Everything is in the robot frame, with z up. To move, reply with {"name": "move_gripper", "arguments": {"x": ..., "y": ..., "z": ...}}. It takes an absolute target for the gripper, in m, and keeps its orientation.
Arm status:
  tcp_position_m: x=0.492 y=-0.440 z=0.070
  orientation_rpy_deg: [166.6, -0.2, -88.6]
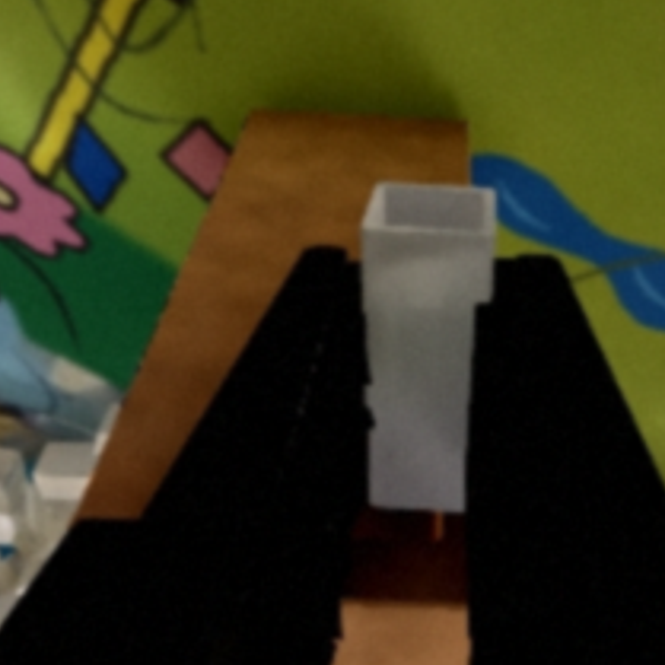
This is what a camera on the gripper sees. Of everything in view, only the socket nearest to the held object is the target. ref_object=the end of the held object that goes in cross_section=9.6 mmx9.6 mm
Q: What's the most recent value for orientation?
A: [166.6, -0.2, -88.6]
